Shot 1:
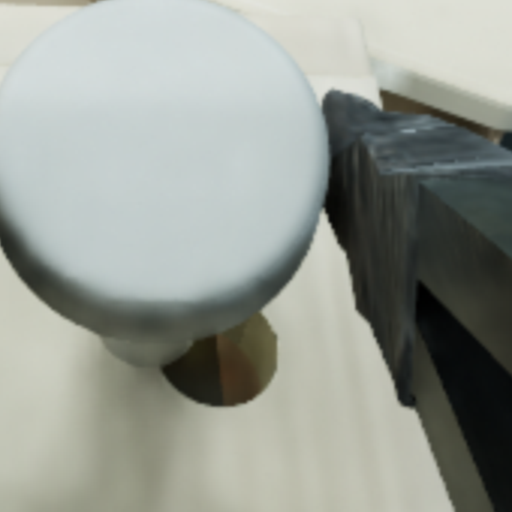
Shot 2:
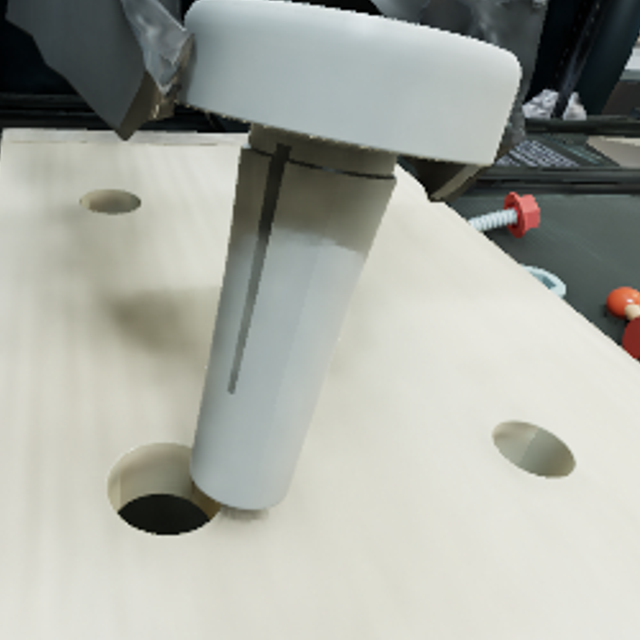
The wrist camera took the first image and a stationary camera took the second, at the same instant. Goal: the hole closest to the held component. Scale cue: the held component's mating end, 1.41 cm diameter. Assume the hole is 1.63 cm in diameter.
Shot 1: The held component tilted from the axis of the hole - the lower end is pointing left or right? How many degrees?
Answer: Right, 3°
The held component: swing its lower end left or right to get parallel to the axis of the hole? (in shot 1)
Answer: Left
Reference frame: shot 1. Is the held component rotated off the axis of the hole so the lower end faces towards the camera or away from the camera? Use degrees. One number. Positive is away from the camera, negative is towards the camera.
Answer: 13
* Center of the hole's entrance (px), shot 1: x=216, y=346
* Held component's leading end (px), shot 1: x=147, y=314
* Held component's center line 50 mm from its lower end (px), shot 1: x=155, y=161
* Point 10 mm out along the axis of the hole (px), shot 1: x=229, y=308
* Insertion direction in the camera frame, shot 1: [-0.11, 0.69, 0.72]
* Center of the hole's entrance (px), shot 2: x=166, y=485
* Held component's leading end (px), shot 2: x=238, y=477
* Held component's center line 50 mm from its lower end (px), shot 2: x=336, y=89
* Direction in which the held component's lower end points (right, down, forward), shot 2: [-0.18, 0.91, 0.38]
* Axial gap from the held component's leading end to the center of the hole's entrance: 3.3 mm
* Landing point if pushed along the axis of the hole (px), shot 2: x=235, y=493
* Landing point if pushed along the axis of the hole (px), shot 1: x=143, y=326
